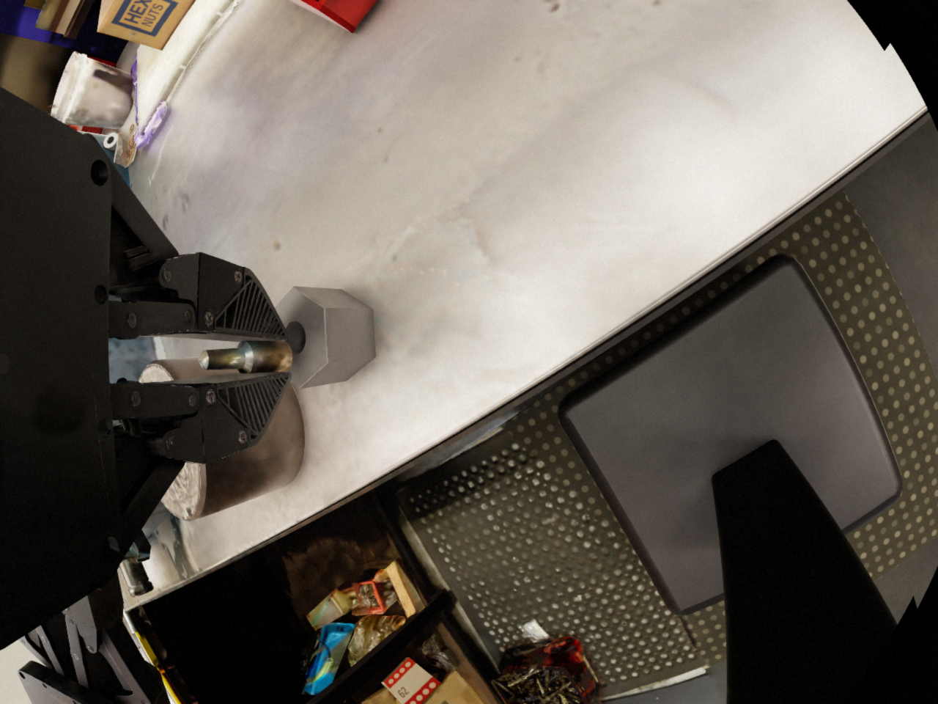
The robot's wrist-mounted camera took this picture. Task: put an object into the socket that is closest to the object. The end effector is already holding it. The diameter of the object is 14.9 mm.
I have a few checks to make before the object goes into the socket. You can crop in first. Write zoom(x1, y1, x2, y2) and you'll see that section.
zoom(180, 270, 330, 420)
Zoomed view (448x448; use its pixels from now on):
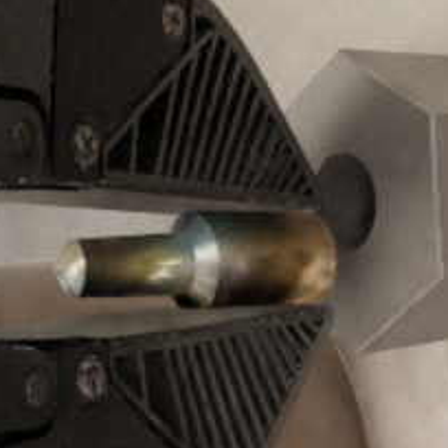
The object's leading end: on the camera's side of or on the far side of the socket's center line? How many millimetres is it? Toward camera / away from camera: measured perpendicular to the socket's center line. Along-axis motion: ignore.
3 mm to the far side
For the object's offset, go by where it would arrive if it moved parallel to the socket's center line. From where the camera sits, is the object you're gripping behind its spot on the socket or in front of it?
Behind
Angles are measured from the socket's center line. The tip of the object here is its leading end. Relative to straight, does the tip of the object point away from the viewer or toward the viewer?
toward
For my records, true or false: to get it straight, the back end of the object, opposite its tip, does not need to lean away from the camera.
True
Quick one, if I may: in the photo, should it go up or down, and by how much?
Up, 8 mm
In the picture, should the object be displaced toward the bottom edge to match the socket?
No
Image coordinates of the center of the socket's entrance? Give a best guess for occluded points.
(343,202)
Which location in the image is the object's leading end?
(306,258)
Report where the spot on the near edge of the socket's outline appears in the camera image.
(376,199)
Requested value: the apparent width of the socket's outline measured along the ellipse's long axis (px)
101
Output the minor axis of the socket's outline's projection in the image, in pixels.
64
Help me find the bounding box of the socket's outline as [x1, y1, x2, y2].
[311, 151, 376, 252]
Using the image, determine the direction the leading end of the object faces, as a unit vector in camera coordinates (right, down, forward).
[0.48, -0.03, 0.88]
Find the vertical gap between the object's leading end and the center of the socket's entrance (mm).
6
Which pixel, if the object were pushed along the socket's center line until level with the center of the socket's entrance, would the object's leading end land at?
(335,255)
